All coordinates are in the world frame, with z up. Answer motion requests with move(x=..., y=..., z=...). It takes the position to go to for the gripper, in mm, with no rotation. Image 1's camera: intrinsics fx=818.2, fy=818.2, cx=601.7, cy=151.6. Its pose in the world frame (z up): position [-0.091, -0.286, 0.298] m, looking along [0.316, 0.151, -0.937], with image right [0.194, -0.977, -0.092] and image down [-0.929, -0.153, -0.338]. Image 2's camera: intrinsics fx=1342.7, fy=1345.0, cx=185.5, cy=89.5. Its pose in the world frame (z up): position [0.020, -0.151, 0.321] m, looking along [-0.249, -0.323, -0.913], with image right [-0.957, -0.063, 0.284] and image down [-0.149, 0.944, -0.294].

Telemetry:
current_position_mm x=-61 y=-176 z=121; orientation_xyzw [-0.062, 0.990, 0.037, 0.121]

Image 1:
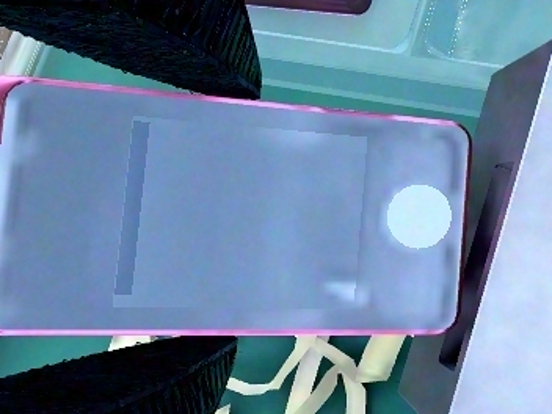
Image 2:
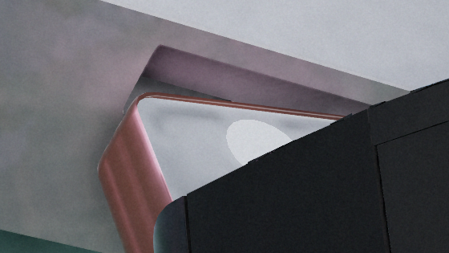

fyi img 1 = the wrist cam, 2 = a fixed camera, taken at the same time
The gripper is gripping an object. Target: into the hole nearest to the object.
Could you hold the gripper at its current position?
move(x=-61, y=-176, z=121)
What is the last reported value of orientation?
[-0.062, 0.990, 0.037, 0.121]
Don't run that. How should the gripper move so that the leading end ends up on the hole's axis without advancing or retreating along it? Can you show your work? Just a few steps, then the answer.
Now at x=-61 y=-176 z=121
Move by x=-8 y=0 z=1
x: -61 - 8 = -69
y: -176 + 0 = -176
z: 121 + 1 = 122
Answer: move(x=-69, y=-176, z=122)
